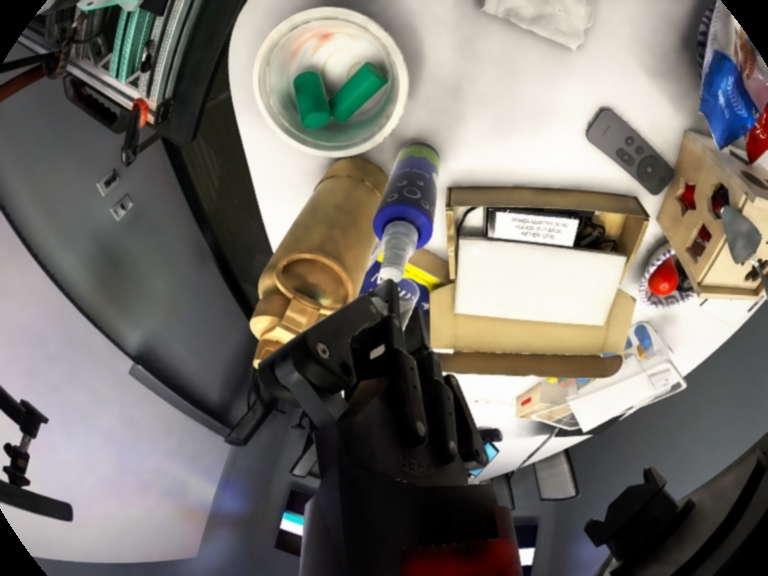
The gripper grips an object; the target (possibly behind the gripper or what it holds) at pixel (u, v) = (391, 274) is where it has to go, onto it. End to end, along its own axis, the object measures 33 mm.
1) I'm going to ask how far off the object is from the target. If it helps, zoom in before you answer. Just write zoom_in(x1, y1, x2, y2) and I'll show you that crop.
zoom_in(360, 220, 460, 320)
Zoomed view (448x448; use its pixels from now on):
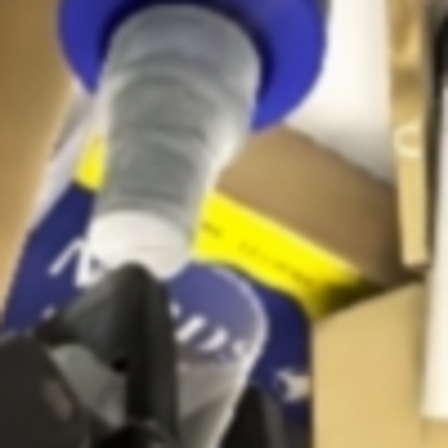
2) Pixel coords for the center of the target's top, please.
[139, 245]
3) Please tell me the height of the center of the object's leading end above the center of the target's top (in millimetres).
17.1 mm
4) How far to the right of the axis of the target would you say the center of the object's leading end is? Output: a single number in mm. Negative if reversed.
7.9
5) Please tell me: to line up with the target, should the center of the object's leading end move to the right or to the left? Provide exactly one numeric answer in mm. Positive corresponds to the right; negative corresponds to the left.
-7.9
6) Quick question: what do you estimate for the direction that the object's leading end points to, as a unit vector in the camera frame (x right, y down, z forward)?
[0.29, -0.73, 0.61]
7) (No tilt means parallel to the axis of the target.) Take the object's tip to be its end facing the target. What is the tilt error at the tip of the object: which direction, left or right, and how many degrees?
Right, 5°
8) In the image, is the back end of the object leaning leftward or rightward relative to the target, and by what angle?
Leftward, 5°
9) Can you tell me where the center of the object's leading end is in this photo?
[176, 309]
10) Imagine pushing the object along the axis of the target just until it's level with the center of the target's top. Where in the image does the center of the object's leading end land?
[194, 227]
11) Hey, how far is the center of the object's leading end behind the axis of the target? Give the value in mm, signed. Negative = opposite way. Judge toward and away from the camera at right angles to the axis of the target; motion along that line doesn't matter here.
-7.3
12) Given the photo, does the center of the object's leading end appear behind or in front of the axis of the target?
in front
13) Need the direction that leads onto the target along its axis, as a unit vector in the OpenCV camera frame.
[0.20, -0.75, 0.63]
